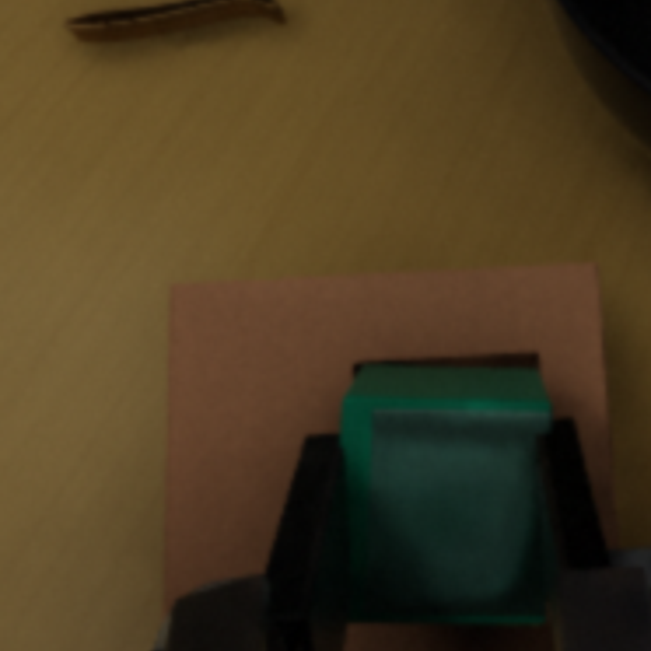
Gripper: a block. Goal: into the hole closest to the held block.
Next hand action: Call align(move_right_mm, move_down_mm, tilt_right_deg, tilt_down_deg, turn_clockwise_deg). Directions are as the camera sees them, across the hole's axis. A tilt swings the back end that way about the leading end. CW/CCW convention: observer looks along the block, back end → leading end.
align(0.6, 0.4, 1, -9, -5)
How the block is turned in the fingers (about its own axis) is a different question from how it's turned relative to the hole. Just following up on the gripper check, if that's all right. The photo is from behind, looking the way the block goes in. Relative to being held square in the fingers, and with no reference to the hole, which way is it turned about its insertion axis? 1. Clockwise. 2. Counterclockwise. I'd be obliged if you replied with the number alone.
1
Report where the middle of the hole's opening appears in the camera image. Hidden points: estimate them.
[451, 458]
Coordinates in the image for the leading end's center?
[447, 460]
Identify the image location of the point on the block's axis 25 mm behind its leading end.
[444, 512]
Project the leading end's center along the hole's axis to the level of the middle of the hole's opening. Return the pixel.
[448, 456]
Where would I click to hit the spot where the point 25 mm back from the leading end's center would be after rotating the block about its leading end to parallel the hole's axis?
[447, 487]
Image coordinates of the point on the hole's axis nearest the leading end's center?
[451, 462]
